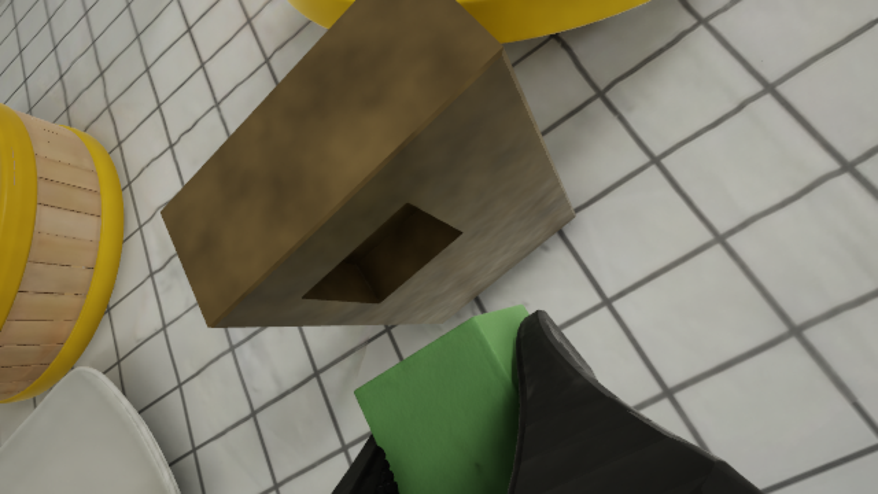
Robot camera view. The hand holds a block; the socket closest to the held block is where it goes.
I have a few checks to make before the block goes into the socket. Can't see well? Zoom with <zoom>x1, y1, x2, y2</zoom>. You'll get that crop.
<zoom>190, 90, 570, 470</zoom>
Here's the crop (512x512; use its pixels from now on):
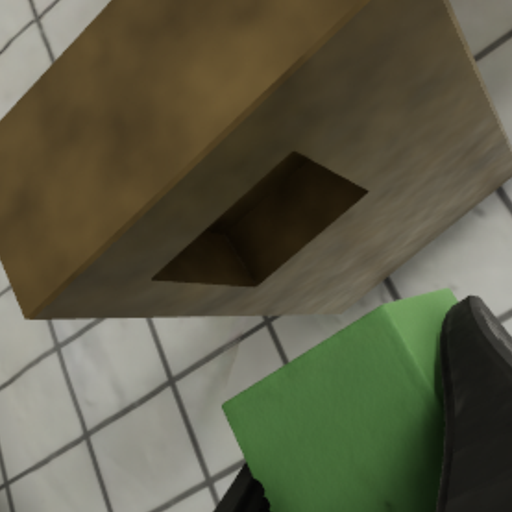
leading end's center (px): (345, 339)
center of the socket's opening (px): (272, 230)
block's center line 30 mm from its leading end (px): (433, 505)
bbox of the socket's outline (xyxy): [149, 149, 369, 287]
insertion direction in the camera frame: [-0.54, -0.76, 0.37]
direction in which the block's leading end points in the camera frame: [-0.47, -0.83, 0.28]
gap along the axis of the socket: 25.7 mm
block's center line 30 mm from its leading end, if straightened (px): (449, 498)
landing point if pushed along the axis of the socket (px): (273, 229)

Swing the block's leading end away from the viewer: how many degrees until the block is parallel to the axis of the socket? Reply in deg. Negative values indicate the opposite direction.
+6

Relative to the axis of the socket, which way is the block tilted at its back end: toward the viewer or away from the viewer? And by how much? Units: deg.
away, 6°

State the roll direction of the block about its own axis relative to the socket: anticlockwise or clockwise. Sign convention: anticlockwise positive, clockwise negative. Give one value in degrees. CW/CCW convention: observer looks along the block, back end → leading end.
+6

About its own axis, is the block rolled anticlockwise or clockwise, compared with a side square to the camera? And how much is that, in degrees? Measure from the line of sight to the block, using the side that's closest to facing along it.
anticlockwise, 27°

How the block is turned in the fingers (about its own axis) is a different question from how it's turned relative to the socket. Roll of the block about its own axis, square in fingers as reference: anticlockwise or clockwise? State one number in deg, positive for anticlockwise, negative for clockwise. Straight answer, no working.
+3

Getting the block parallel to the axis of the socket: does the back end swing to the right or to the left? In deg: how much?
right, 5°

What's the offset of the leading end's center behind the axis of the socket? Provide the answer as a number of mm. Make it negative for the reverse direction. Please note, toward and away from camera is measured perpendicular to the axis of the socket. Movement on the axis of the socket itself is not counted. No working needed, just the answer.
-0.4
